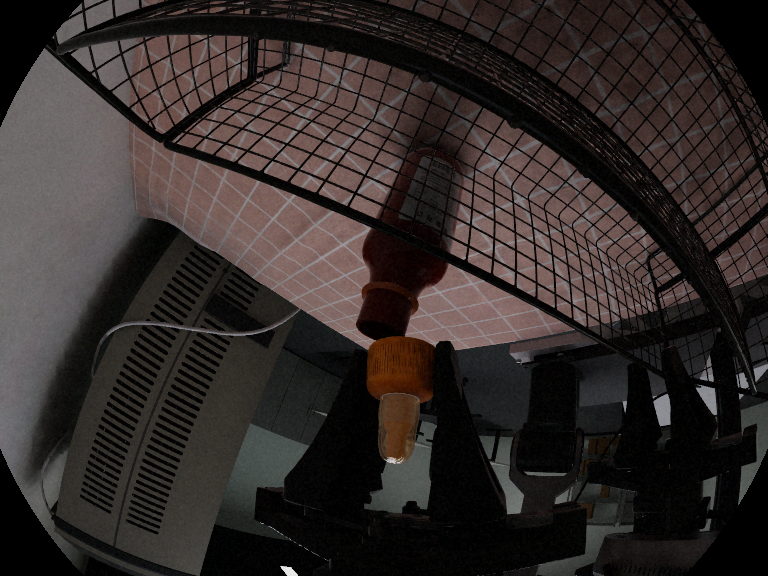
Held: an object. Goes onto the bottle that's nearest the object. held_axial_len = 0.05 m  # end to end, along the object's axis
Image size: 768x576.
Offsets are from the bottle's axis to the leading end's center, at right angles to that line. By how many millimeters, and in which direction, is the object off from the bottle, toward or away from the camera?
3.8 mm toward the camera
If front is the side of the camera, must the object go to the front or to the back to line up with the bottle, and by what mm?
To the back, 3.8 mm.
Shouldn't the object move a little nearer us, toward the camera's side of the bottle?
No
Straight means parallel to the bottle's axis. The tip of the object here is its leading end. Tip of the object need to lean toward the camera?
Yes
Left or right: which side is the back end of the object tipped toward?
Right
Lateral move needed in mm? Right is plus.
-13.7 mm
